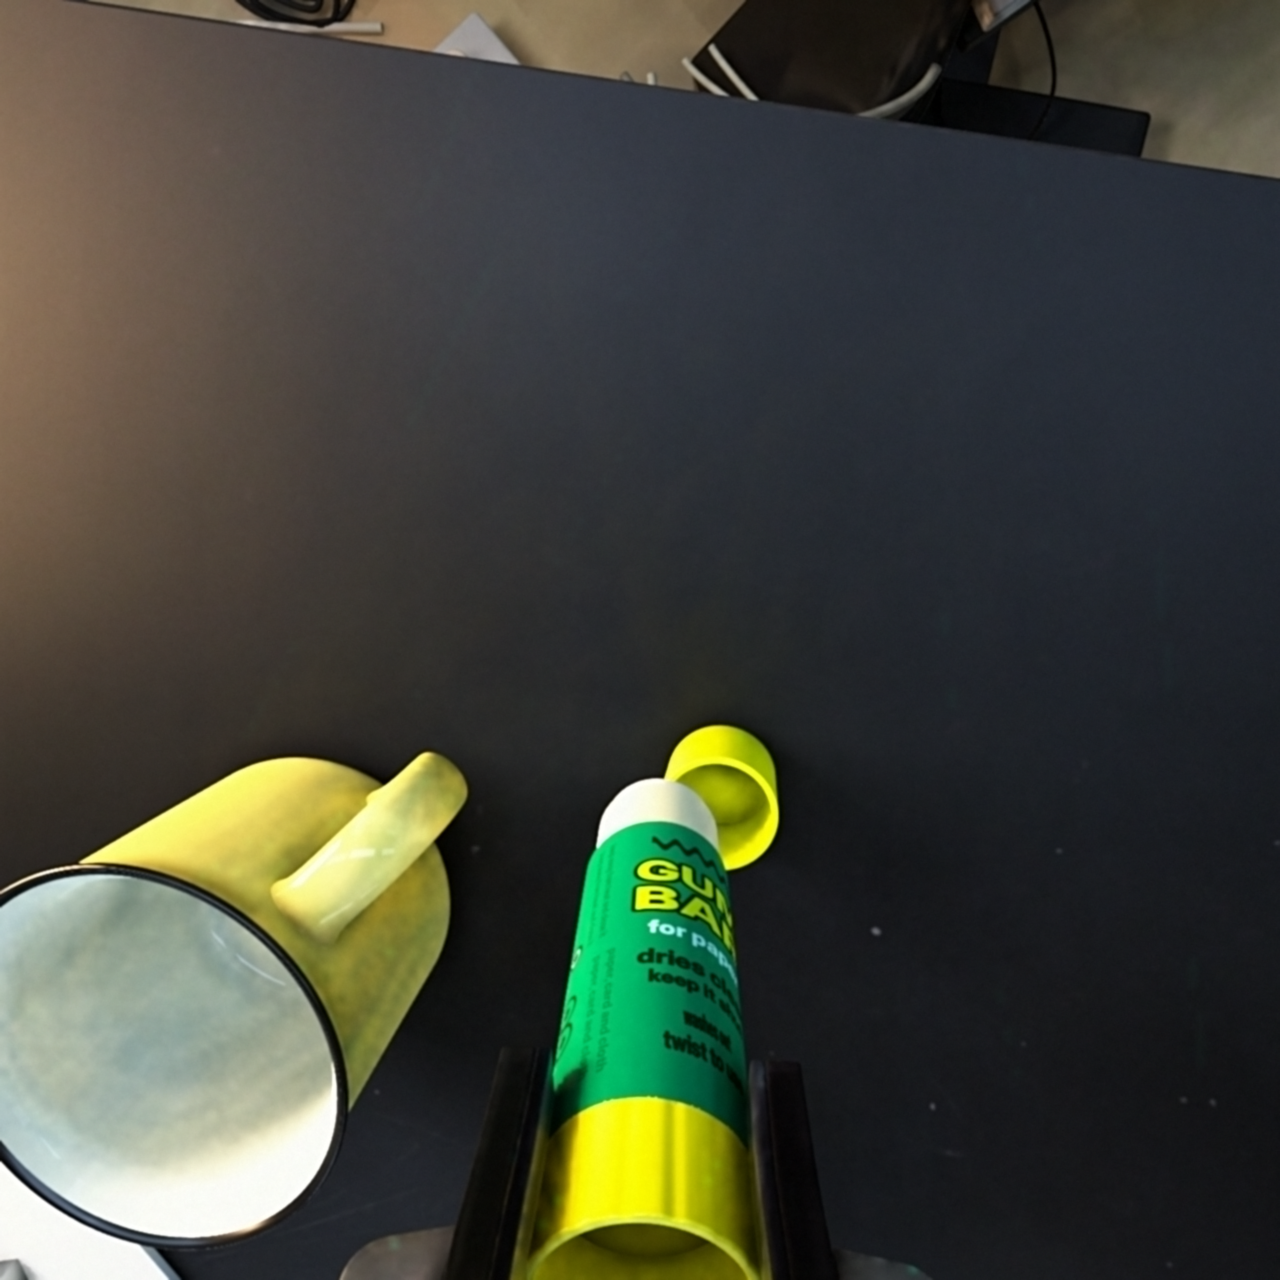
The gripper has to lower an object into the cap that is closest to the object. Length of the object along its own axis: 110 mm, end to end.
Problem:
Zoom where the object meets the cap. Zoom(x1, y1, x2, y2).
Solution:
zoom(350, 600, 1010, 1260)
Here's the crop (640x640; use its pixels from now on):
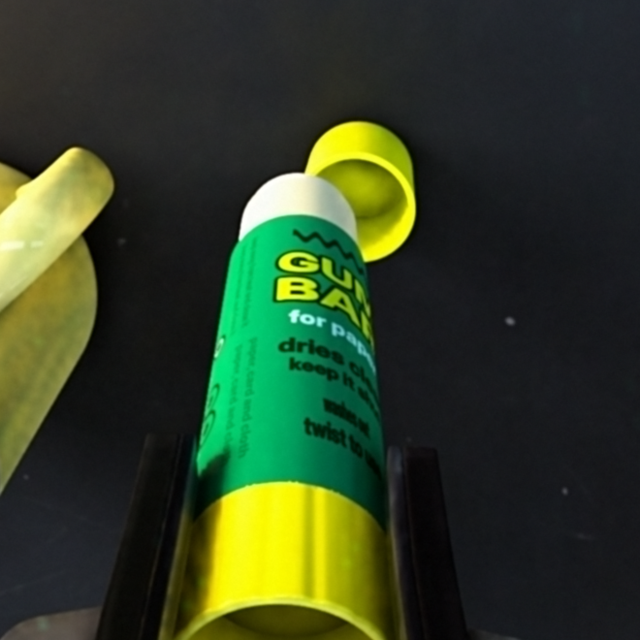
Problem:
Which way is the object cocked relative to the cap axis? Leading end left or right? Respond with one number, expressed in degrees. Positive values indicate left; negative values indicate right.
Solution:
6
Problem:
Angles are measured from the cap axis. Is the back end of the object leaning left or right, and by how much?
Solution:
Right, 6°
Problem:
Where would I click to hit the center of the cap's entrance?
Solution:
[355, 208]
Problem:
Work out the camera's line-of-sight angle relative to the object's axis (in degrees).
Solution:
30
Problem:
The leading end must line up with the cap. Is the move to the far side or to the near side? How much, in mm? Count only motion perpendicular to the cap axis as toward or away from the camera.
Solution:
2.4 mm to the far side
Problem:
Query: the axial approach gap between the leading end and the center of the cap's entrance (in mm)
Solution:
18.4
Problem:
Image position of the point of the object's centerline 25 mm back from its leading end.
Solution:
[297, 278]
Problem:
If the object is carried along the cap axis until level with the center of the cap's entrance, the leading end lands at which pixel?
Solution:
[307, 189]
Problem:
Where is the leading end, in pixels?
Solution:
[299, 218]
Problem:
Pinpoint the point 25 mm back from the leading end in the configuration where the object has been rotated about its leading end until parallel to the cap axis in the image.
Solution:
[286, 265]
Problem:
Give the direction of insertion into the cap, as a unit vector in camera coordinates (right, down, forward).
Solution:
[0.13, -0.21, 0.97]
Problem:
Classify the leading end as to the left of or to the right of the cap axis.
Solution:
left
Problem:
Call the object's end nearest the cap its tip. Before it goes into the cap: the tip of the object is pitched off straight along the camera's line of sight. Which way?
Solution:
Toward the lens
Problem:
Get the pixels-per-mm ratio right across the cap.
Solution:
3.8
